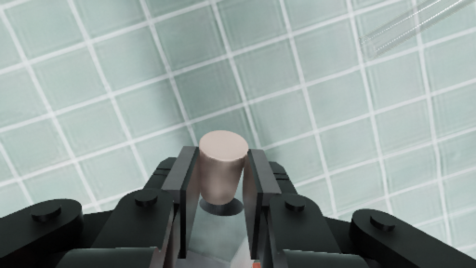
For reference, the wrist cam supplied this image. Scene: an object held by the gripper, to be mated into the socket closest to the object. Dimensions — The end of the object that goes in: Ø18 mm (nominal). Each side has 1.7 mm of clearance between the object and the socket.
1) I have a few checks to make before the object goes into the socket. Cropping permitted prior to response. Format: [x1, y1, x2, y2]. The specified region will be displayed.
[130, 78, 320, 268]
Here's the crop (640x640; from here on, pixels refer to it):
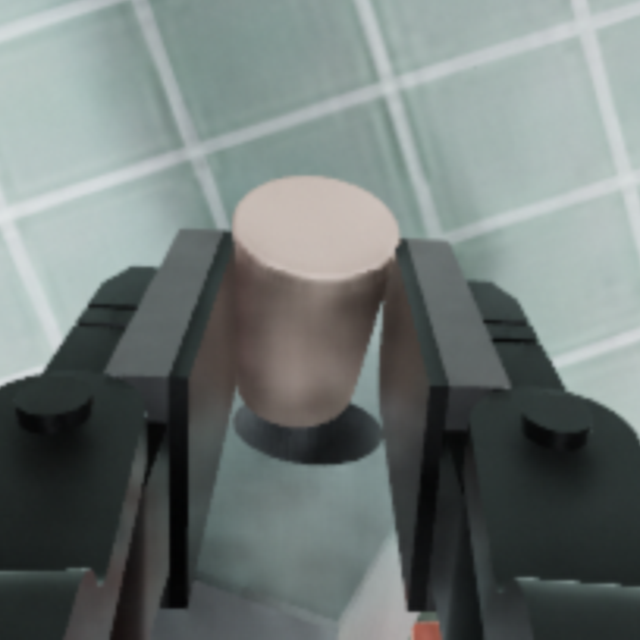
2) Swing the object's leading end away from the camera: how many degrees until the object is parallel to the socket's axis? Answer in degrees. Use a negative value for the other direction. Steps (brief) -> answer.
If it were straight, the object would be seen about 65° from end-on
It's seen about 42° from end-on
Its rear end leans 65 - 42 = 23° towards the camera, so its leading end points away from the camera
So: -23
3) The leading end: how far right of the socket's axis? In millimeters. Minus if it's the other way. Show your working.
Leading end at (295, 380), socket at (308, 425)
Gap along the axis ≈ 9.8 mm
Pushed straight in, it lands at (287, 448)
Its miss has a component of 18.5 px left
Scale that way ≈ 7.19 px/mm
Offset = 18.5 / 7.19 = 2.6 mm
So: -2.6
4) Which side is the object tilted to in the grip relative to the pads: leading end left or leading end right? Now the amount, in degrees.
Left, 4 degrees
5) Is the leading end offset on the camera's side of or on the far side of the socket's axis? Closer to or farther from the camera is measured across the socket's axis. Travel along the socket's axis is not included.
Camera's side
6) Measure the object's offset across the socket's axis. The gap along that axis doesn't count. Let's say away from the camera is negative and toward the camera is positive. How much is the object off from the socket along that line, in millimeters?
+7.0 mm
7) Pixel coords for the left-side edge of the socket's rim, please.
(233, 417)
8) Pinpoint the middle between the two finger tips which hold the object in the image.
(310, 334)
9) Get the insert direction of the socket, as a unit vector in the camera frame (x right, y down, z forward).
[-0.13, 0.97, 0.20]
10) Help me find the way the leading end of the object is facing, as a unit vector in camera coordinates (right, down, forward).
[-0.14, 0.81, 0.58]
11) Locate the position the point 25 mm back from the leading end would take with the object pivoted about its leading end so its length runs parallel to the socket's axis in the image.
(317, 198)
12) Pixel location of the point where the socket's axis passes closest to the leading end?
(316, 362)
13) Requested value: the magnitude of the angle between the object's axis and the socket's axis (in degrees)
24 degrees
